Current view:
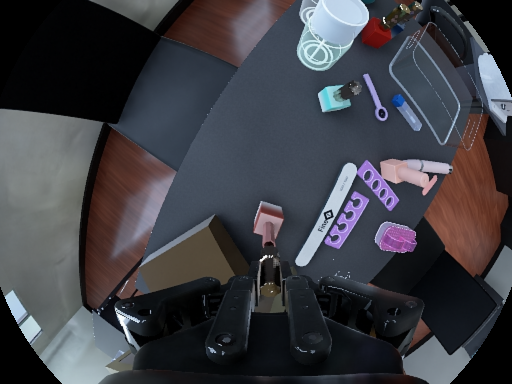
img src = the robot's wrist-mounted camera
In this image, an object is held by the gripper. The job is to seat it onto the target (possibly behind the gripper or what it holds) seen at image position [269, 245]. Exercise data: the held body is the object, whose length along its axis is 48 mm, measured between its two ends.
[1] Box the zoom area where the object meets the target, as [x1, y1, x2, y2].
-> [210, 230, 310, 330]
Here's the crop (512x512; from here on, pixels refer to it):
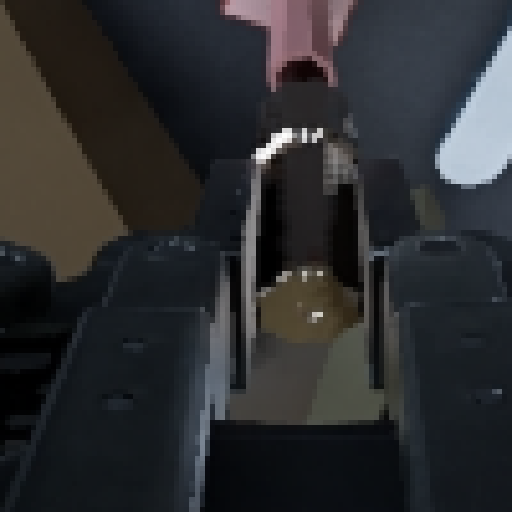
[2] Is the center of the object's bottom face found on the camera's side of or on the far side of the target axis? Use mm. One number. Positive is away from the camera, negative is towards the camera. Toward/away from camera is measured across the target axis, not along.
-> -2.8
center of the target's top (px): (302, 80)
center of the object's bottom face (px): (305, 116)
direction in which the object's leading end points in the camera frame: [0.05, -0.29, 0.96]
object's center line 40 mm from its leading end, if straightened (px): (309, 269)
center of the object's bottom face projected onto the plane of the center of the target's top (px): (304, 68)
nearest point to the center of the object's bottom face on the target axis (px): (303, 129)
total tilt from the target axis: 1 deg
